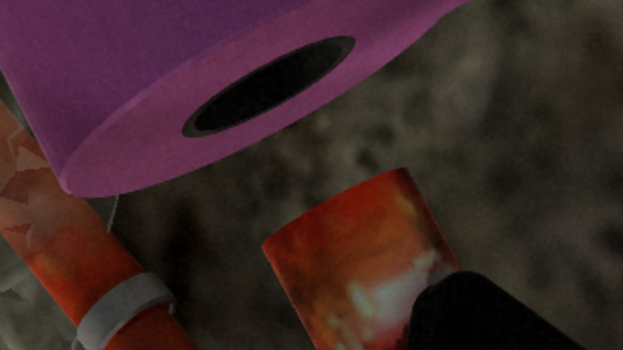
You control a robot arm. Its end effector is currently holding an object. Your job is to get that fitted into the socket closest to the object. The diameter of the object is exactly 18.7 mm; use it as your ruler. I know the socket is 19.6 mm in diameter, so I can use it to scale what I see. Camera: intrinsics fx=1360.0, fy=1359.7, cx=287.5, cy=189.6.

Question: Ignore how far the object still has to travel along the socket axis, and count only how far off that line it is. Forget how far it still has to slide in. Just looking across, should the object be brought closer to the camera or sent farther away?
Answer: farther away
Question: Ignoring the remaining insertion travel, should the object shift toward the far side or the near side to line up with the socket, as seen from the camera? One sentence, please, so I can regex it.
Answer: It should shift toward the far side.
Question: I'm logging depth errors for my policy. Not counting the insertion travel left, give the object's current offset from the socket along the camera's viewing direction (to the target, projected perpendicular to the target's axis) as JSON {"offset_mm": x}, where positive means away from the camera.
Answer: {"offset_mm": -2}
